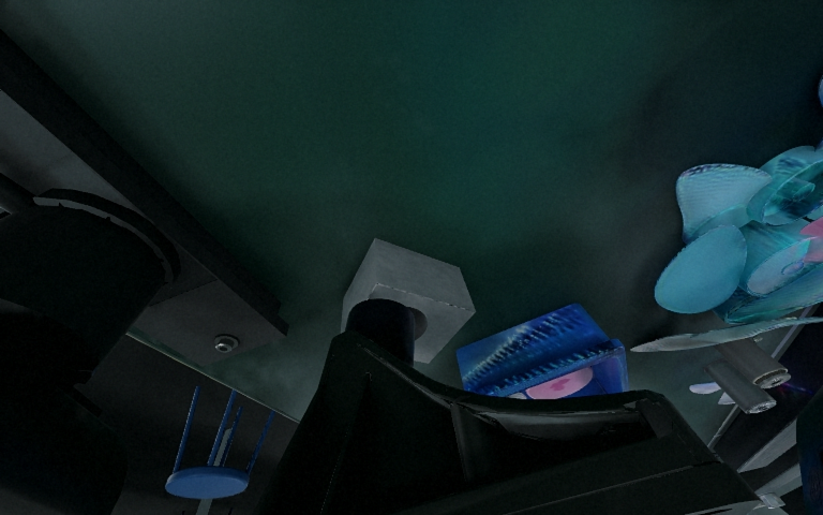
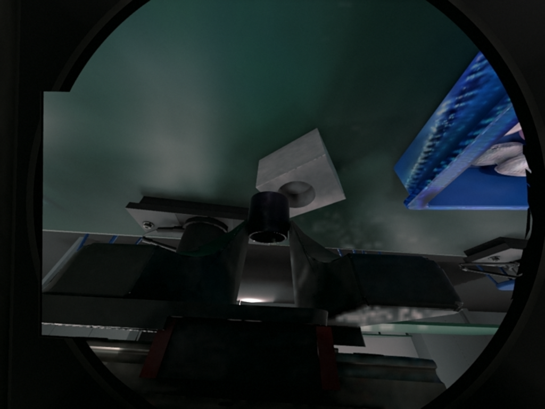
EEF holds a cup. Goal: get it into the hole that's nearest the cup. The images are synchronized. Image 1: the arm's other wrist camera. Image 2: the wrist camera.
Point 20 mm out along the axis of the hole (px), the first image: (400, 354)
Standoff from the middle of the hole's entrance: 12.5 mm
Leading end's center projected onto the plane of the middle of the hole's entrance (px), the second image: (270, 192)
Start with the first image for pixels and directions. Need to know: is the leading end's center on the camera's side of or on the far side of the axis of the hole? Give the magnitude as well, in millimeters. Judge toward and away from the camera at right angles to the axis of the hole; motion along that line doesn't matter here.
Camera's side, 25.0 mm
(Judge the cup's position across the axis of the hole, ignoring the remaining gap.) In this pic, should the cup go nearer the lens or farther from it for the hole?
Farther
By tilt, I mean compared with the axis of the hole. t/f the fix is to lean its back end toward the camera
true
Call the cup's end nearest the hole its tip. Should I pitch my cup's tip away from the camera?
Yes.
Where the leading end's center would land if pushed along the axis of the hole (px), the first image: (381, 302)
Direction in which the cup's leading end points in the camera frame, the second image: [0.03, -0.87, 0.50]
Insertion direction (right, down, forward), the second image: [0.02, -0.77, 0.64]
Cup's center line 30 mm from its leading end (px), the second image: (268, 231)
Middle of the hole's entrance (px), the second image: (296, 195)
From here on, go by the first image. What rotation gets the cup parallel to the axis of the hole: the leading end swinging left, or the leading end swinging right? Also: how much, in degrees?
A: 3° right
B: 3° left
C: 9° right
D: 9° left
D
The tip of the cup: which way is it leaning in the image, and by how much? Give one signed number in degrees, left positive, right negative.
-9°
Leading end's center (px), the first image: (381, 318)
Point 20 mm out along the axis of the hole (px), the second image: (297, 211)
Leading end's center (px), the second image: (269, 201)
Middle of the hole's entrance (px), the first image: (397, 327)
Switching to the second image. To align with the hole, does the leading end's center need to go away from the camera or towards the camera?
Away
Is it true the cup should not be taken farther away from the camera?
No
